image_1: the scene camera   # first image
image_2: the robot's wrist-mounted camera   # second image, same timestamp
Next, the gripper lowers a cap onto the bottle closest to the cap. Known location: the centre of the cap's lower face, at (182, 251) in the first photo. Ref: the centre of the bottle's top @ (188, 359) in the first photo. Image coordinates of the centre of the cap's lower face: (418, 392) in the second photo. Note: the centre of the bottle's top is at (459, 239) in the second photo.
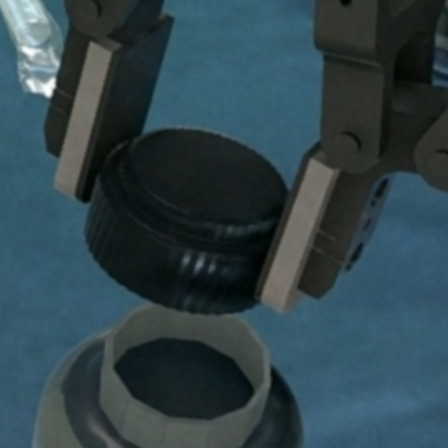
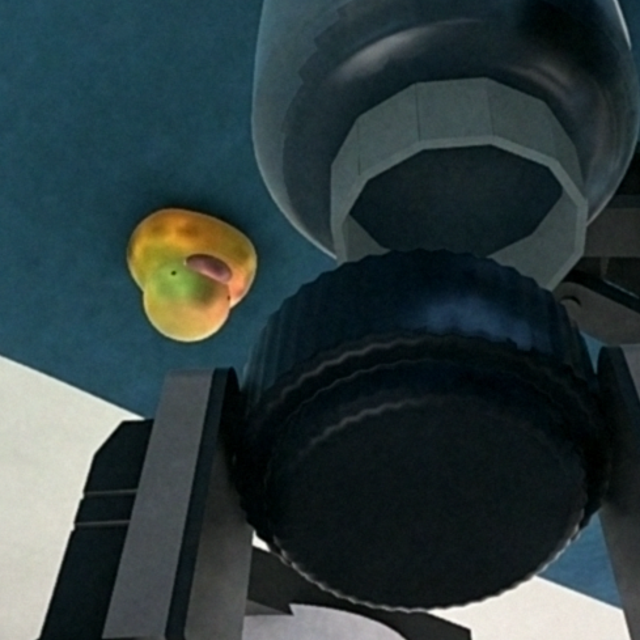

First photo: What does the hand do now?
Swing the cap's tail end 4° to the left and 11° toward the viewer, pivoting on its leading end. Move the cap 6.0 mm to the right and 4.1 mm toward the viewer. Then push it straight on.
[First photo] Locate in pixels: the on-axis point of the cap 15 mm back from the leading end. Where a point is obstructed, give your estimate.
(200, 192)
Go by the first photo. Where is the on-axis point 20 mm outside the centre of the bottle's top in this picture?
(202, 296)
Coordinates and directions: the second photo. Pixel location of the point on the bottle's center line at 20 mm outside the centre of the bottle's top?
(471, 350)
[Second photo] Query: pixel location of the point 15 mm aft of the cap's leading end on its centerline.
(423, 482)
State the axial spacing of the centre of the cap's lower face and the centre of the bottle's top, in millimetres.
27.4
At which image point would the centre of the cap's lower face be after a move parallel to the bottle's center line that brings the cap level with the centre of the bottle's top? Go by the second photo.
(407, 234)
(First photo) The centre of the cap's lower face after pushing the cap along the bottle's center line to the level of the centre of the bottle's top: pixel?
(163, 339)
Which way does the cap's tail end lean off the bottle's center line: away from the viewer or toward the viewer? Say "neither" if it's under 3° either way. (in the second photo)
Toward
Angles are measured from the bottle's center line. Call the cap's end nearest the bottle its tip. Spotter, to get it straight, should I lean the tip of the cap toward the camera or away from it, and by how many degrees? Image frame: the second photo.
Toward the camera, 12°
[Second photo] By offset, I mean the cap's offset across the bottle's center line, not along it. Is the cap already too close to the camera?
Yes
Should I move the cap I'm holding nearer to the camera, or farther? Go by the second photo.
I should move it farther.
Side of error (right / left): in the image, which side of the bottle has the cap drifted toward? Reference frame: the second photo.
Left
